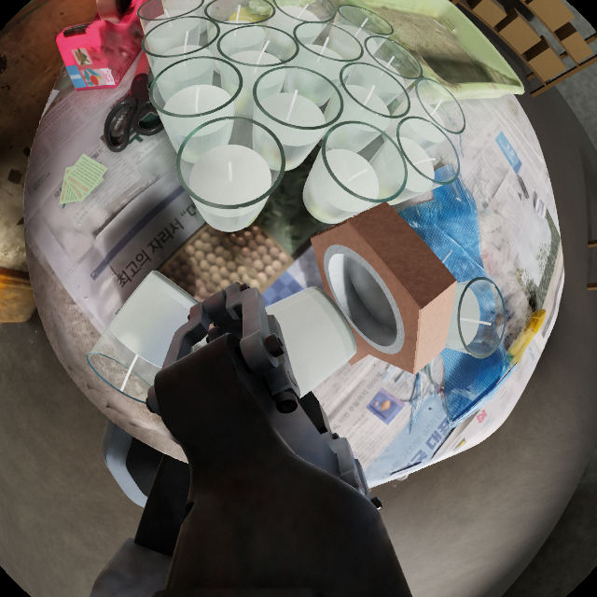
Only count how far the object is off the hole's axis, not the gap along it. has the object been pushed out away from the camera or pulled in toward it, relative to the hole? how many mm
pushed out away from the camera, 32 mm

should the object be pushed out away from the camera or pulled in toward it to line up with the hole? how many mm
pulled in toward the camera, 32 mm

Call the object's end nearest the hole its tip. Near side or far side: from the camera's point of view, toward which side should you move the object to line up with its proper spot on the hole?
Near side
